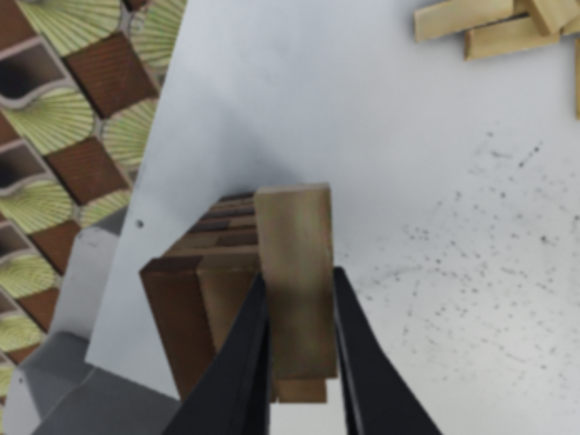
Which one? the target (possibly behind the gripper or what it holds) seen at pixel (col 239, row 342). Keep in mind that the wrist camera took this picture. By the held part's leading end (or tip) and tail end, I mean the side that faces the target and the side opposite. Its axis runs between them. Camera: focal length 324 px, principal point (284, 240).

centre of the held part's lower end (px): (301, 278)
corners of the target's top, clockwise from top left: (193, 268), (253, 263), (277, 403), (228, 405)
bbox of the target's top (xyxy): [193, 263, 277, 405]
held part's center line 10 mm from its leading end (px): (300, 292)
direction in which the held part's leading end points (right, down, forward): [0.07, -0.33, 0.94]

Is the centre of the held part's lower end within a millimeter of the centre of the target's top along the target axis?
no
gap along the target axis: 5.4 mm
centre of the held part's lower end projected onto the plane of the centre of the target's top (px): (301, 271)
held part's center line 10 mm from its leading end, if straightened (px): (300, 294)
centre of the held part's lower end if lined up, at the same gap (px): (236, 351)

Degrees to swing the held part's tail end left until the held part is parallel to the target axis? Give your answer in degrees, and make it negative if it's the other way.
-1.0

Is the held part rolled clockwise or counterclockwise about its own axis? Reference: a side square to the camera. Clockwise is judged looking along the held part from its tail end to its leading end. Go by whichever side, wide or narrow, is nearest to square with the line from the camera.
counterclockwise

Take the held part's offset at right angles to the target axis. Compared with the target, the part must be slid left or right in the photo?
Left

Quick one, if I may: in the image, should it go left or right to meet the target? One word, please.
left

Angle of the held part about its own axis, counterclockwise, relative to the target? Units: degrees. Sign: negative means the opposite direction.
-1.4

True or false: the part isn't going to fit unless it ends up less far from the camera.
False

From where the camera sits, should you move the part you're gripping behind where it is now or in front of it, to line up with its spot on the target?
Behind

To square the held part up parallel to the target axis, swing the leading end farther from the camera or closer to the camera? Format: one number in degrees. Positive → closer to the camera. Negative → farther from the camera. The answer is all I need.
+3.8

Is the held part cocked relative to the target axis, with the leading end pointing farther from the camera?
yes
